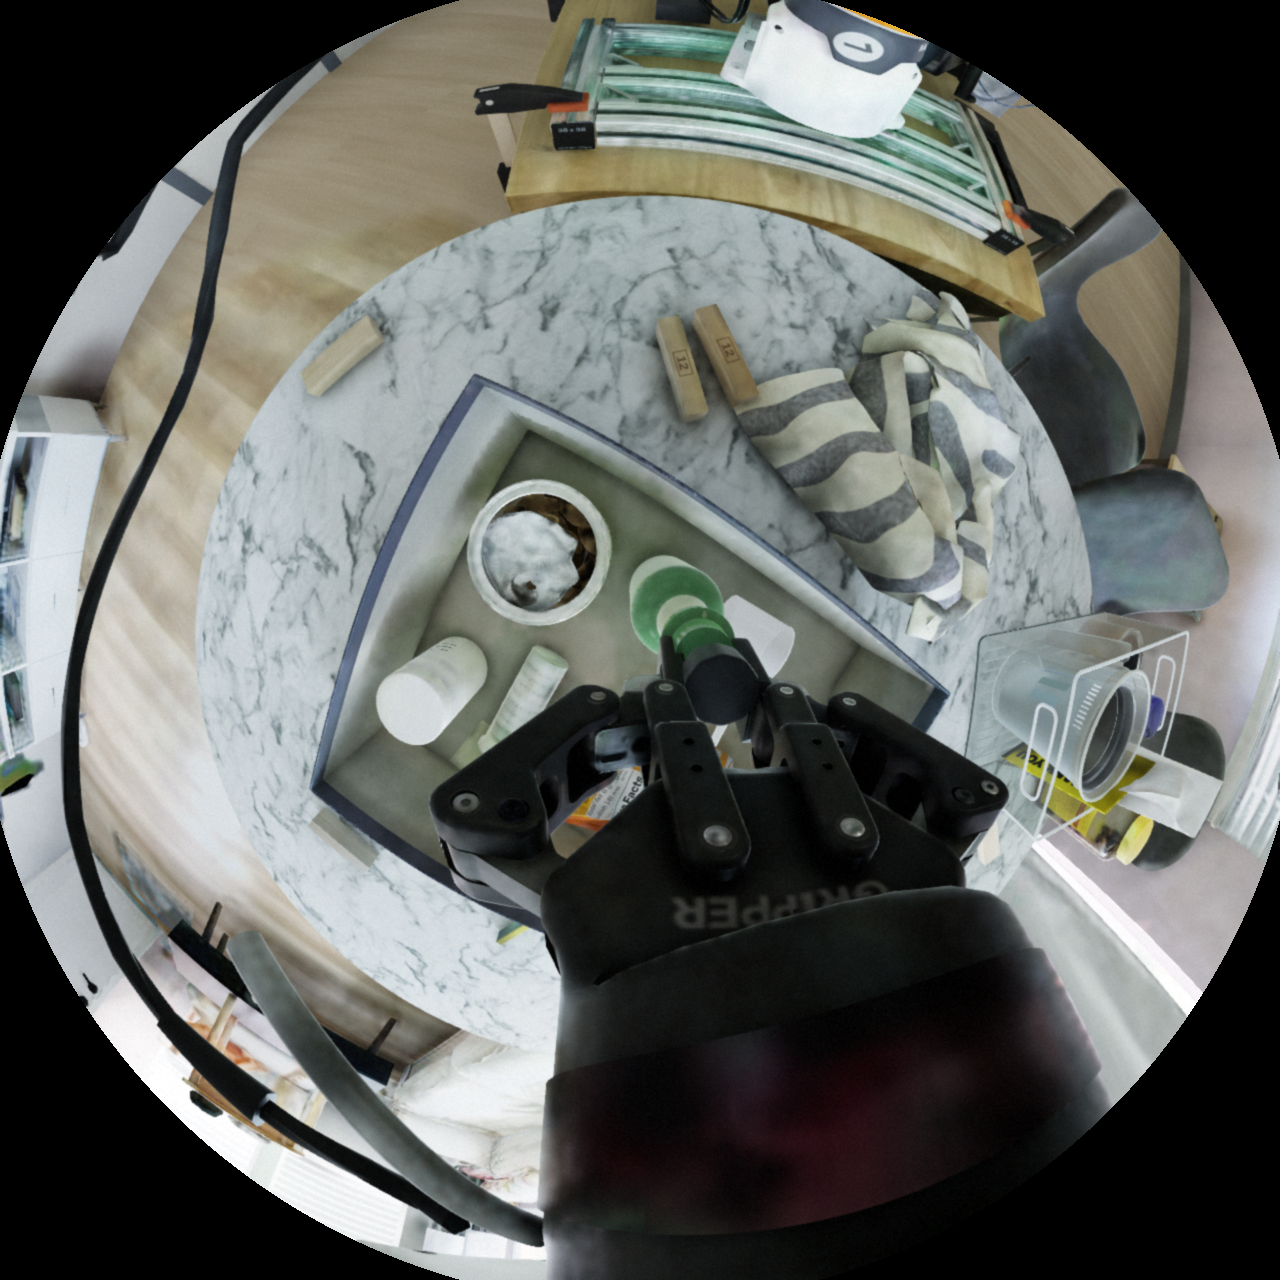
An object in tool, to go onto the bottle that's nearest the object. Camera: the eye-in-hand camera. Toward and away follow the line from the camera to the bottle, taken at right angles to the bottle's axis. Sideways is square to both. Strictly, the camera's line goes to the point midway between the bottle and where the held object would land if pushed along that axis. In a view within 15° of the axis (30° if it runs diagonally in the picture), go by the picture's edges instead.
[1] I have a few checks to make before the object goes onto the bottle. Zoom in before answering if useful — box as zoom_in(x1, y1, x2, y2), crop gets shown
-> zoom_in(620, 610, 770, 760)
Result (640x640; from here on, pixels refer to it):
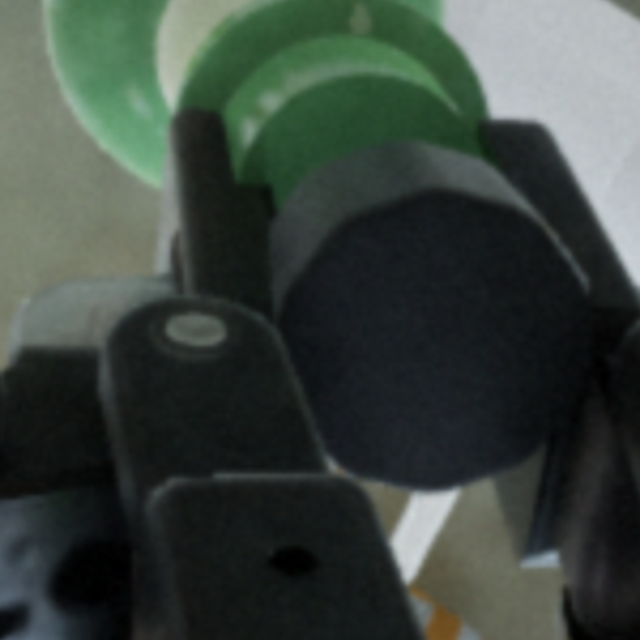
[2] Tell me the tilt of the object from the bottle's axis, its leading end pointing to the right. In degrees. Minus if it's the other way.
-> 1
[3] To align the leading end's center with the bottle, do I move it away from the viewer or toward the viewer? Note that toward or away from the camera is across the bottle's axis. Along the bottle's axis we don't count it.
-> Toward
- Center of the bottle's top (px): (363, 200)
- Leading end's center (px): (399, 283)
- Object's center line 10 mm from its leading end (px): (423, 327)
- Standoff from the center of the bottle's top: 6.2 mm
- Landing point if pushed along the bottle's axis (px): (385, 258)
